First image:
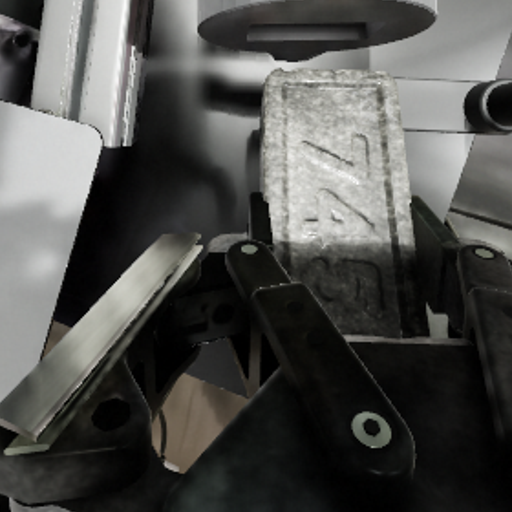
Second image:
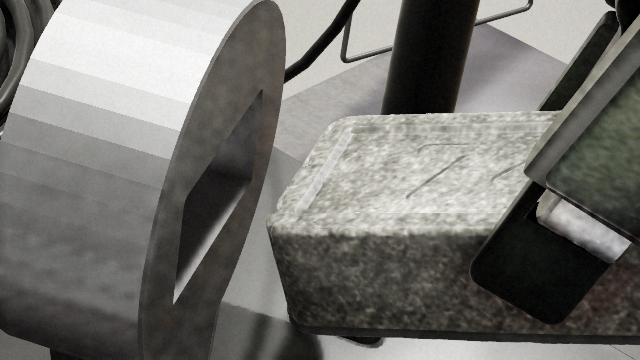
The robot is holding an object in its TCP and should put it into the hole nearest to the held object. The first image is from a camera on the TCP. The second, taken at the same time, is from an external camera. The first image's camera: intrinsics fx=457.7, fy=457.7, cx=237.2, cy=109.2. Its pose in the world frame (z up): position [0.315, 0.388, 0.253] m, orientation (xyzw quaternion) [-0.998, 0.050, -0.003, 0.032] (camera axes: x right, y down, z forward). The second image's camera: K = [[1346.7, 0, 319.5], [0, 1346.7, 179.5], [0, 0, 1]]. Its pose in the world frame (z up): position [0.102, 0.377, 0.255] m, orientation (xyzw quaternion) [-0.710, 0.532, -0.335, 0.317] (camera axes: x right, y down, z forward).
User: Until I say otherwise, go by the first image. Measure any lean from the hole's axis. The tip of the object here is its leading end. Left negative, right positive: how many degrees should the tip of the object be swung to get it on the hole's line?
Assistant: 2°
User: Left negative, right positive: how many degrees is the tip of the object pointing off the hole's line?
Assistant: -2°
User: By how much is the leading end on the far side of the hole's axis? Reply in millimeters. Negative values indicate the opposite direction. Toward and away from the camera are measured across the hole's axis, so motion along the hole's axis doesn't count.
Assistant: 5.9
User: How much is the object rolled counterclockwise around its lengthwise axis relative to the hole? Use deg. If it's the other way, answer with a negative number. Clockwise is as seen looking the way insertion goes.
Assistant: 1
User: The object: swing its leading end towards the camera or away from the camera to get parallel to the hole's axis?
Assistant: towards
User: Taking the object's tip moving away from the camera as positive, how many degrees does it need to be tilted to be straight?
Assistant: -21°
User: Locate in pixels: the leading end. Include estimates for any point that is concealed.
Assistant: (323, 82)
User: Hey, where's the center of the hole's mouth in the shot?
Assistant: (312, 32)
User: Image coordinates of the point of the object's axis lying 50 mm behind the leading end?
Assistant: (331, 203)
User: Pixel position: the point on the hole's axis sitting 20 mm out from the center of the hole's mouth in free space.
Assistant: (313, 81)
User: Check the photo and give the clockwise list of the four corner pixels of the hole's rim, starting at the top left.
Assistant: (247, 24), (389, 22), (367, 39), (246, 41)
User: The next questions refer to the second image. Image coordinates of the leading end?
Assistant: (304, 220)
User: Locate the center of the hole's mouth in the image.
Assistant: (220, 190)
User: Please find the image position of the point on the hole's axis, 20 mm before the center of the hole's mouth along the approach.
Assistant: (302, 215)
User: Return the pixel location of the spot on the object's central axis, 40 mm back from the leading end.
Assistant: (469, 220)
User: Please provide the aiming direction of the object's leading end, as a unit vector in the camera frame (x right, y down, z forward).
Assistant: [-0.92, 0.02, 0.39]
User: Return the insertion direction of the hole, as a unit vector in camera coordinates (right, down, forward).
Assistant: [-0.95, -0.28, 0.16]
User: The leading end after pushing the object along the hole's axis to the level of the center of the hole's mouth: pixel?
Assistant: (225, 197)
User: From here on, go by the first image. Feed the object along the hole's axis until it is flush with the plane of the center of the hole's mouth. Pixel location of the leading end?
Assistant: (322, 35)
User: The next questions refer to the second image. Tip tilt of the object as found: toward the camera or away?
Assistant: As found, the tip is tilted 15° away from the camera.
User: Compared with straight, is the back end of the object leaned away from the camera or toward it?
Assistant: Toward the camera
